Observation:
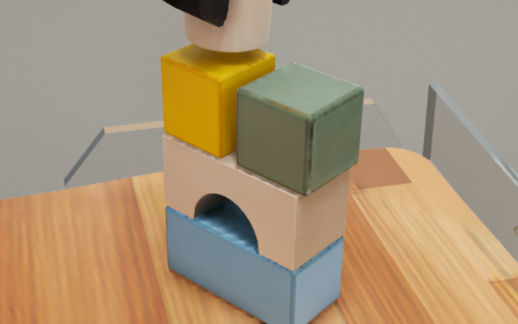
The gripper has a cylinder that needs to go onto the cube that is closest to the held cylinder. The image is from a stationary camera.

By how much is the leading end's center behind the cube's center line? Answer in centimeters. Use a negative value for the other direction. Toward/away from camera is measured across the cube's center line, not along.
0.3
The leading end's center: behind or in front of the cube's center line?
behind
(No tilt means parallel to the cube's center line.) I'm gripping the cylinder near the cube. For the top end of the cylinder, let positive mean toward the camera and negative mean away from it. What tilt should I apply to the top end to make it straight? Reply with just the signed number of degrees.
-2
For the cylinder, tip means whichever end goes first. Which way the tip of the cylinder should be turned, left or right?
It should be turned to the right.
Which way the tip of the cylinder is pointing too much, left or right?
It points too much to the left.
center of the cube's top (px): (218, 54)
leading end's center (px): (226, 34)
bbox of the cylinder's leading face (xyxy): [184, 18, 268, 53]
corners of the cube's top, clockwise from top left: (158, 54), (217, 32), (277, 53), (219, 79)
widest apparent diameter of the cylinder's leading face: 85 px
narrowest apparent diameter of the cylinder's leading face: 34 px
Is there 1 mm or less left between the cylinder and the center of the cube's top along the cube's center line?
no
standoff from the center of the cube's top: 0.6 cm
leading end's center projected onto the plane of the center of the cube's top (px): (226, 50)
